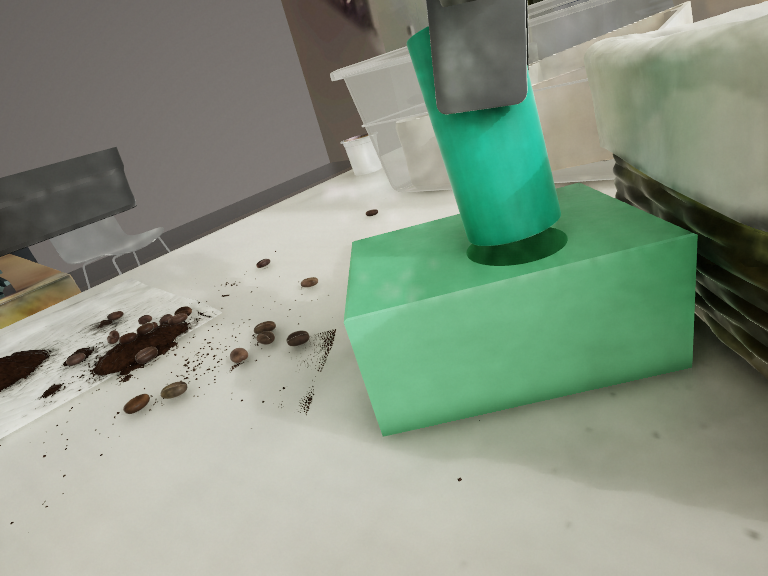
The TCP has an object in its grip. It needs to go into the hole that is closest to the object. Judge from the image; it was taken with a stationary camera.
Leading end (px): [513, 226]
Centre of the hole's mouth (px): [515, 244]
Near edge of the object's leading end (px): [515, 242]
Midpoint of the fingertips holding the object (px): [489, 105]
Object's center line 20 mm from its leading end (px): [496, 165]
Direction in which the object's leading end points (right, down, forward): [0.35, 0.87, 0.34]
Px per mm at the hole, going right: 3.4
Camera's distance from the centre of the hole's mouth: 14.2 cm
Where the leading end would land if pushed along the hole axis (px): [514, 238]
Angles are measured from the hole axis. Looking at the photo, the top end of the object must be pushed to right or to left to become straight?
right
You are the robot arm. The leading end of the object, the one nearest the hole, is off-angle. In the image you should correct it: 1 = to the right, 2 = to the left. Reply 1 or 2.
2
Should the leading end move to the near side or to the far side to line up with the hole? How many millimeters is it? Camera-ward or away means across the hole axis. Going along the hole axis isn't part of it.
Near side, 5 mm
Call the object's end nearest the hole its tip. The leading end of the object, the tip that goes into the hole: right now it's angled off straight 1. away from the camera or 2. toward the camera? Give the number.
2
